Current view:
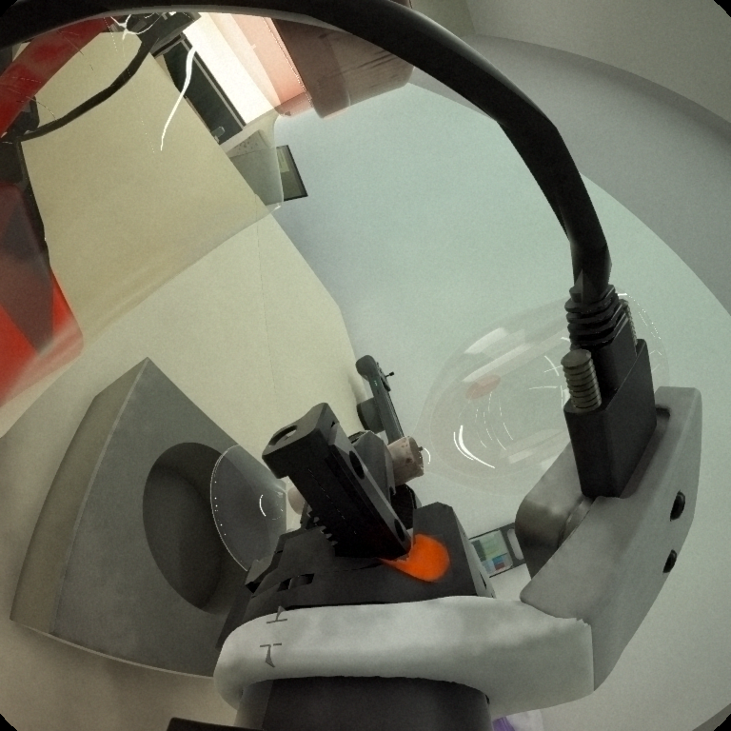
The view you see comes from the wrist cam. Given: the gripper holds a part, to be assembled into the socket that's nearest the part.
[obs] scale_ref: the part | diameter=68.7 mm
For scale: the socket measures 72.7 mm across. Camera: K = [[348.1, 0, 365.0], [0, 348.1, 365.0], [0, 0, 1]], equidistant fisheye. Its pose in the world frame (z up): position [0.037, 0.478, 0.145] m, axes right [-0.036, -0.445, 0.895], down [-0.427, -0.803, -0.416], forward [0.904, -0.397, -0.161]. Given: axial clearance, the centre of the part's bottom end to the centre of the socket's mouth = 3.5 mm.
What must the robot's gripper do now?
Swing the part's back end 2.1° away from the viewer, pivoting on its leading end. Move the part 32 mm toward the viewer. Then slide it straight in.
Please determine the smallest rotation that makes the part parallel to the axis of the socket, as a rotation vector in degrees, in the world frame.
[2, 1, 0]
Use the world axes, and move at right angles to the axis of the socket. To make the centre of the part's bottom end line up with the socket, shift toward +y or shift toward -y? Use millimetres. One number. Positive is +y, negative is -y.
+21
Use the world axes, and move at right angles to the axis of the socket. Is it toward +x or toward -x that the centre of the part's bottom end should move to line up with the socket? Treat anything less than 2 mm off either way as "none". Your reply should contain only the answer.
-x
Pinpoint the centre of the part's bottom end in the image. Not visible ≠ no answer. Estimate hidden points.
(263, 512)
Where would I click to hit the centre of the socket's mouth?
(216, 526)
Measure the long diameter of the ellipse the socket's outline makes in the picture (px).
180 px
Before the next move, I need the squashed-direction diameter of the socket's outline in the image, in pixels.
118 px
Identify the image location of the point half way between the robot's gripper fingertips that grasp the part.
(369, 453)
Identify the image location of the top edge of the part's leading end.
(240, 445)
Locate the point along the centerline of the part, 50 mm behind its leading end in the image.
(355, 479)
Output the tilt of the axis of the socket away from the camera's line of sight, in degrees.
48.0°
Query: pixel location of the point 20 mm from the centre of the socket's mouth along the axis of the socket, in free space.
(253, 516)
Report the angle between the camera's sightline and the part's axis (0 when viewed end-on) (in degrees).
53.9°
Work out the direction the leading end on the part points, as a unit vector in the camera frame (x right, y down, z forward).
[-0.88, 0.43, 0.19]
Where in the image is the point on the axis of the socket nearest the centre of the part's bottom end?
(222, 525)
